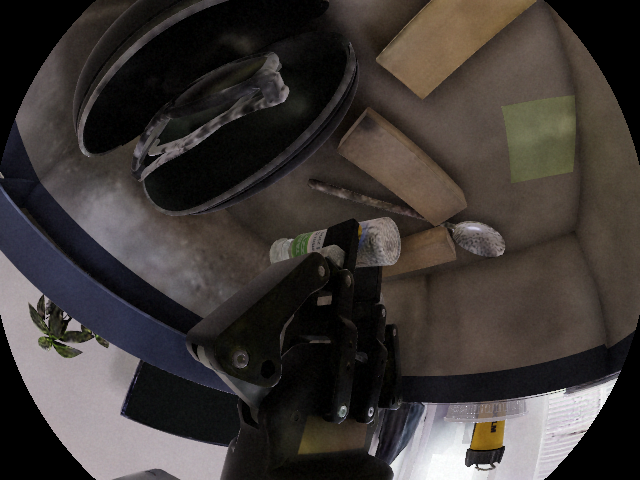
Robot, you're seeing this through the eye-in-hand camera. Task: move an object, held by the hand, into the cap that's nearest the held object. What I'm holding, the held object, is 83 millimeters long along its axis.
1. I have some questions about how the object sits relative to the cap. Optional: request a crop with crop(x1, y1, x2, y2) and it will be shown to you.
crop(250, 200, 380, 330)
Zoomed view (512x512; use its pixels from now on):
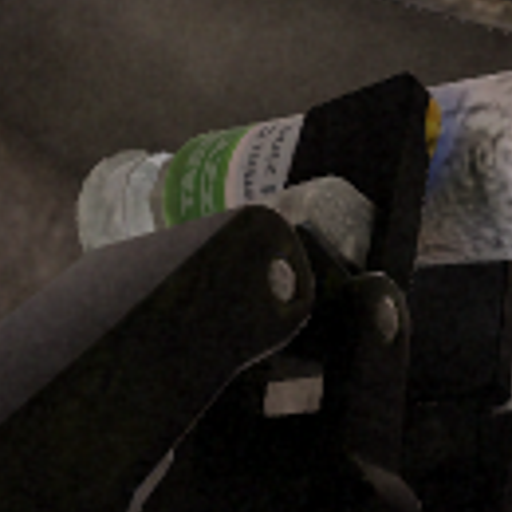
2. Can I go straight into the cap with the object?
No. Swing the object's back end 9° up in the image and 6° farther from the camera, pivoting on its leading end. Then push it straight in.
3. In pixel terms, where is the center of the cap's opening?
(174, 216)
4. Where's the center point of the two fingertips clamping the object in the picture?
(420, 159)
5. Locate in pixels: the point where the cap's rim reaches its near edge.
(128, 233)
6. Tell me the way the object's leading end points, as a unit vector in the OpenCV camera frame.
[-0.71, 0.12, 0.69]
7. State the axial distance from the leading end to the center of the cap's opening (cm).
0.62 cm
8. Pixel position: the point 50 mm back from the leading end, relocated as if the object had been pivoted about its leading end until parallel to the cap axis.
(387, 134)
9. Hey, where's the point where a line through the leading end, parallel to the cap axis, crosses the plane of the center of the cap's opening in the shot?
(173, 214)
